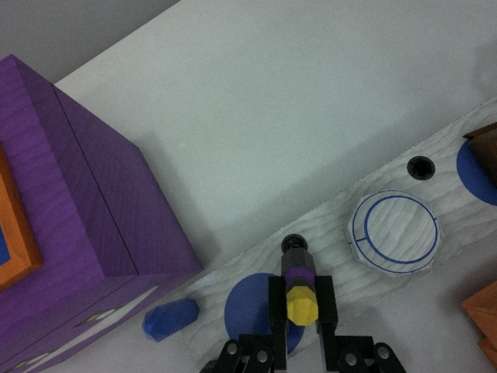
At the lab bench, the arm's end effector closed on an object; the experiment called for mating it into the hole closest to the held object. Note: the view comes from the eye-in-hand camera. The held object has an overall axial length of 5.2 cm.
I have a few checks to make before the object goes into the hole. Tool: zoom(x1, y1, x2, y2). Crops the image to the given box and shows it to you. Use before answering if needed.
zoom(250, 200, 350, 300)
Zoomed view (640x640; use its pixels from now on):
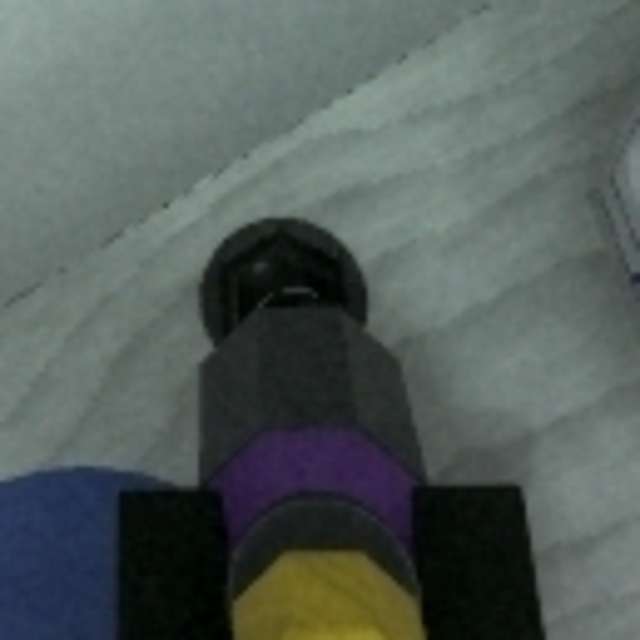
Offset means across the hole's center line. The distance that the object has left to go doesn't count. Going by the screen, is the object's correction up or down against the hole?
The correction is up on the screen.
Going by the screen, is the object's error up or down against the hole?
The error is down on the screen.
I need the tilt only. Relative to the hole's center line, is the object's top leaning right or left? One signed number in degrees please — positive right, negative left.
+1
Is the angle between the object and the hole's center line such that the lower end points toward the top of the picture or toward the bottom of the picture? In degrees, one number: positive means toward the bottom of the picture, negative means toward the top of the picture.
-25
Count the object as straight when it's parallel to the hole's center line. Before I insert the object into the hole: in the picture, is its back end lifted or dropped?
Dropped
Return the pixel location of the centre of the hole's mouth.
(283, 300)
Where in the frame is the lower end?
(292, 322)
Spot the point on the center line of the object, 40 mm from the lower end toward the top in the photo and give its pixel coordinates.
(322, 597)
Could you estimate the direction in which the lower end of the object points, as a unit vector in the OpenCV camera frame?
[0.12, -0.18, 0.98]
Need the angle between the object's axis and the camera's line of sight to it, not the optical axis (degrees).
23°
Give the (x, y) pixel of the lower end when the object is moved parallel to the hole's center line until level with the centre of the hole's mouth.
(292, 326)
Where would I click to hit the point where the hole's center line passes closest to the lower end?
(283, 294)
